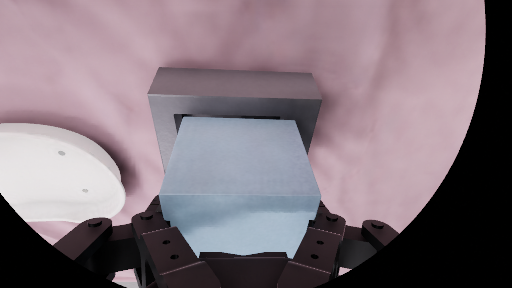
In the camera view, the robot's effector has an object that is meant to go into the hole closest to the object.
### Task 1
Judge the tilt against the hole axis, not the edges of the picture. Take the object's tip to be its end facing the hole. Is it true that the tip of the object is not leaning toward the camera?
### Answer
Yes

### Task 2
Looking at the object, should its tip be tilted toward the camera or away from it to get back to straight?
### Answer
toward

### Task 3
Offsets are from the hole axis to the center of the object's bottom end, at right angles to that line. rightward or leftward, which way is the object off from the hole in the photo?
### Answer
rightward

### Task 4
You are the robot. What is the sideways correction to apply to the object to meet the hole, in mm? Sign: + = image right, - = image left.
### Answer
-5.2 mm
